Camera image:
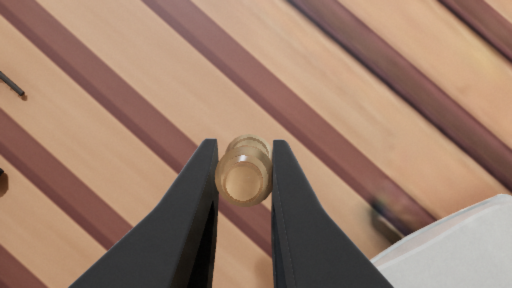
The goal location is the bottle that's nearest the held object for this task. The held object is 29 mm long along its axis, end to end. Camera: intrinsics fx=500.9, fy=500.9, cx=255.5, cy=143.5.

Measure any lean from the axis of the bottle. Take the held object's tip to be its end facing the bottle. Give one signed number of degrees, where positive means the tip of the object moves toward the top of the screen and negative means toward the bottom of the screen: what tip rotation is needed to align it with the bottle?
-5
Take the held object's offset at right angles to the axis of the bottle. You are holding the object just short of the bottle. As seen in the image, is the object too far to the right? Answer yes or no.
No
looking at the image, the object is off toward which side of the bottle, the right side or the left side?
the left side
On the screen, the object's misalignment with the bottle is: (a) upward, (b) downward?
(b) downward
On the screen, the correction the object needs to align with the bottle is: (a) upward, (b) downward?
(a) upward
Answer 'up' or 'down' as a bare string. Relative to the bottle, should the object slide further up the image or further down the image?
up
